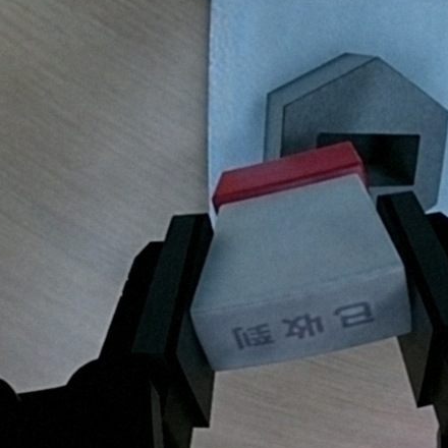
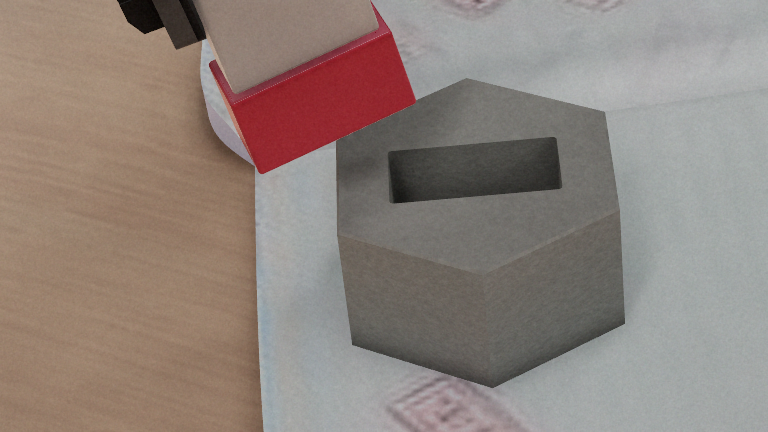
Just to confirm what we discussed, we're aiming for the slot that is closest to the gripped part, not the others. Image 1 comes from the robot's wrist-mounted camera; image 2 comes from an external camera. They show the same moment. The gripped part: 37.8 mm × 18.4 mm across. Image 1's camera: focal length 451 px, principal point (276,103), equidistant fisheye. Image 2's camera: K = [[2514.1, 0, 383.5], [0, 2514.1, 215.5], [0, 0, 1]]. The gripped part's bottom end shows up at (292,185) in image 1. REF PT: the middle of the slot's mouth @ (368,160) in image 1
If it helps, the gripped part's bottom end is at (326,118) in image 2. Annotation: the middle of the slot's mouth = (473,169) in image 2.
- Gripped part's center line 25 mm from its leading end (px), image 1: (295,222)
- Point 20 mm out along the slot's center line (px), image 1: (392,177)
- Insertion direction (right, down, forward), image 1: [-0.18, -0.15, 0.97]
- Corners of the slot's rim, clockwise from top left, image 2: (387,151), (556,136), (562,188), (389,203)
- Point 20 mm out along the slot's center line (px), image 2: (467,98)
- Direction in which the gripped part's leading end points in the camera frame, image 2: [0.28, 0.72, 0.64]
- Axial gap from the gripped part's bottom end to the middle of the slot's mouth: 20 mm
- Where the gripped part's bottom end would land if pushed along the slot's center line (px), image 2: (336,188)
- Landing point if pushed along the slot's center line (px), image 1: (279,166)

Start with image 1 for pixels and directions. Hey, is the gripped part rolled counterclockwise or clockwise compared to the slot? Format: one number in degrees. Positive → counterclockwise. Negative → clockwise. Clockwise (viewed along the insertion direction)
18

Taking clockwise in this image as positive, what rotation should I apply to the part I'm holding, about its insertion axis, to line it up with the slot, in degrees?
+18°

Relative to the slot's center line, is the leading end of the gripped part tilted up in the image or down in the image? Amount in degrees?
1 degree up

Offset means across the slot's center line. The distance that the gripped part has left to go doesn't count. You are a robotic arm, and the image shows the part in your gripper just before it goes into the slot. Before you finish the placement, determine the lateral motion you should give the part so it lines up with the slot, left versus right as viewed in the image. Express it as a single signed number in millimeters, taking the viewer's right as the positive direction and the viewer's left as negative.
+31 mm

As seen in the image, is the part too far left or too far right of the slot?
Too far left

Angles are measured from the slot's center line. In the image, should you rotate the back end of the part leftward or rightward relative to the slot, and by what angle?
Rightward, 11°

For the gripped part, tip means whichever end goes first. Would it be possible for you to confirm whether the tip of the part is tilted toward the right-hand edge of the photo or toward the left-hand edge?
It is tilted toward the right-hand edge.

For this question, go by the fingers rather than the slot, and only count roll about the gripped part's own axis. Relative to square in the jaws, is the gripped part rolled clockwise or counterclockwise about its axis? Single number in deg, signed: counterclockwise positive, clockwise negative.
8
